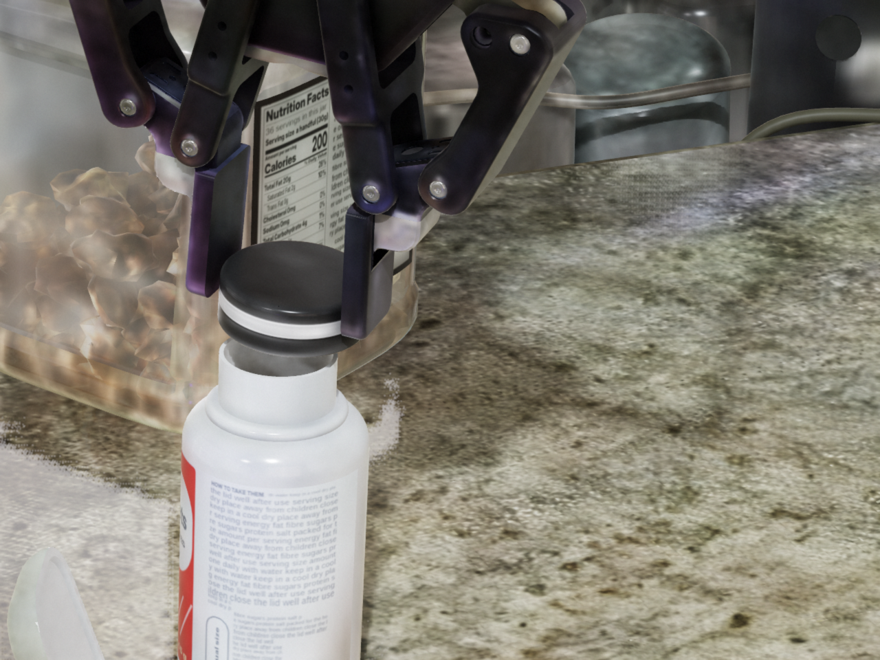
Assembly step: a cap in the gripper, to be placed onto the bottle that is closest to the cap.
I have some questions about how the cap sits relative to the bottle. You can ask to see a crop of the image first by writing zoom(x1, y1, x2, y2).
zoom(130, 200, 400, 470)
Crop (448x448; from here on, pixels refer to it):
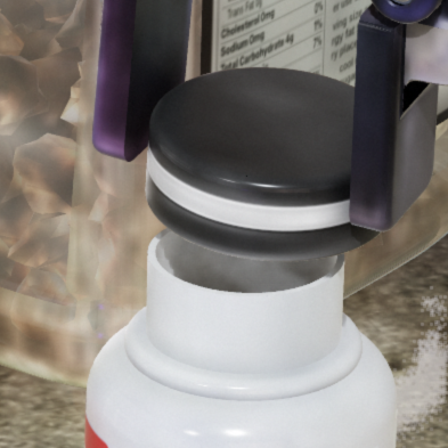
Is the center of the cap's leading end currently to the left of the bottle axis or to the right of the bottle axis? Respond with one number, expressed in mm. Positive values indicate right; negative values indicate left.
+3
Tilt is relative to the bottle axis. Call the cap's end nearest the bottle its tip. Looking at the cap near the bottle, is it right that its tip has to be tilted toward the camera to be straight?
Yes
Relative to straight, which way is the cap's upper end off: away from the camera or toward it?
Its upper end is off toward the camera.
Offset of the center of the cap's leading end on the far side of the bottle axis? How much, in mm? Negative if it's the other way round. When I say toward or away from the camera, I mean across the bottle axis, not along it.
+3
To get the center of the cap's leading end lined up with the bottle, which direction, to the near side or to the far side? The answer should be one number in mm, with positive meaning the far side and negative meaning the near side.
-3
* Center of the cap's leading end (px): (269, 200)
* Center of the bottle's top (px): (246, 253)
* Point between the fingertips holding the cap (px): (263, 175)
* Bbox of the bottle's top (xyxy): [148, 212, 345, 296]
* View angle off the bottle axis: 65 degrees
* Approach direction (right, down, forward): [-0.05, 0.91, 0.42]
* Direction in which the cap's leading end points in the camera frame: [-0.09, 0.87, 0.49]
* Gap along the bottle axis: 8 mm
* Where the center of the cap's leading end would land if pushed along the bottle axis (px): (268, 246)
